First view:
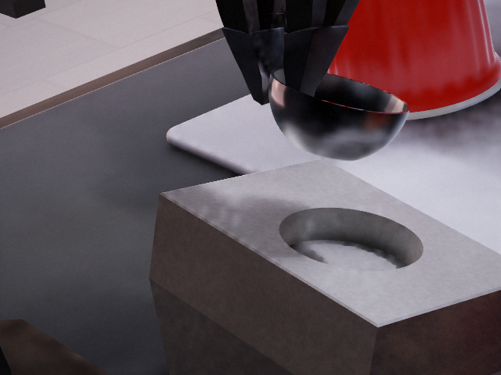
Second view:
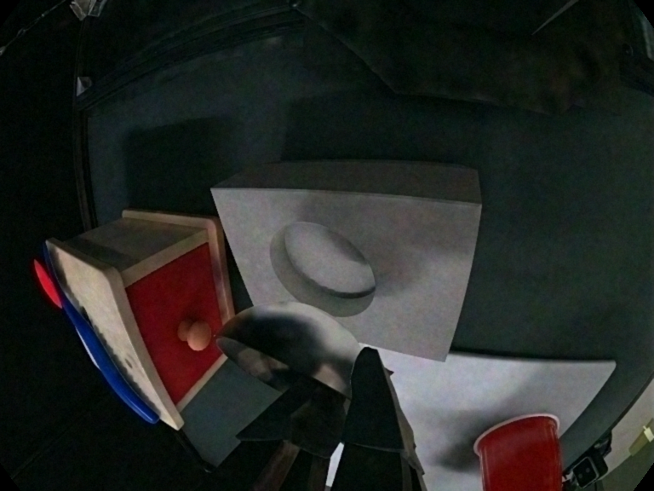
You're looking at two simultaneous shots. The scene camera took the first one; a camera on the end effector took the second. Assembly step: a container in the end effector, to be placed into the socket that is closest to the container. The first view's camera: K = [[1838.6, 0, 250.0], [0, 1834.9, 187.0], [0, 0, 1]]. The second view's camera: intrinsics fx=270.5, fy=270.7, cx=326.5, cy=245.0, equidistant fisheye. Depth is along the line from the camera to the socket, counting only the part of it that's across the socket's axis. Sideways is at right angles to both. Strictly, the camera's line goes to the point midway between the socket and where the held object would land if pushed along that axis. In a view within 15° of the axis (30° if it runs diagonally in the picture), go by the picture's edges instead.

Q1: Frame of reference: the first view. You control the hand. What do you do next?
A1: Swing the container's rear end 6° left and 8° toward the camera, pivoting on its leading end. Shift the container 14.5 mm right and 7.0 mm toward the camera. Then slide it straight in.
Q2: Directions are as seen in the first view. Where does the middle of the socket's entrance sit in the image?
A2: (351, 238)
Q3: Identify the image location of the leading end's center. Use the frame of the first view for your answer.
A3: (324, 149)
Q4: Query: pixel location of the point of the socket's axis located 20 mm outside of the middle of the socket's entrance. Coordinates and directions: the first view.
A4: (359, 187)
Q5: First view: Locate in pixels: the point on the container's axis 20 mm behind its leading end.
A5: (338, 96)
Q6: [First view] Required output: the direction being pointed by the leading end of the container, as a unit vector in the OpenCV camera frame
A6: [-0.24, 0.93, 0.26]
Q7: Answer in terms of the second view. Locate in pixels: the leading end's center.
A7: (315, 324)
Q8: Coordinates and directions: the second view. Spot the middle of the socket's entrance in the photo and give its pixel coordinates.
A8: (318, 274)
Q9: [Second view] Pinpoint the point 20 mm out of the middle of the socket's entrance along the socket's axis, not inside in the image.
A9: (294, 305)
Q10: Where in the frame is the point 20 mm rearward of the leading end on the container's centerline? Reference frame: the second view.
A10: (288, 376)
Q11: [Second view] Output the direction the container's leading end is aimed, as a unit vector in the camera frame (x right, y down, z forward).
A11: [0.39, -0.67, 0.63]
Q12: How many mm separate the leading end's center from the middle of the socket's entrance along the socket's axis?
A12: 29.5 mm
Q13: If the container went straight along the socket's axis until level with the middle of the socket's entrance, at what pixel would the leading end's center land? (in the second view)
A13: (349, 272)
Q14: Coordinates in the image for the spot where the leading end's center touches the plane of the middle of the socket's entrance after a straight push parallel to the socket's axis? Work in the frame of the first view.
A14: (312, 223)
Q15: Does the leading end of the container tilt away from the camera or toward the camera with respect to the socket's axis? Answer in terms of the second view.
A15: toward
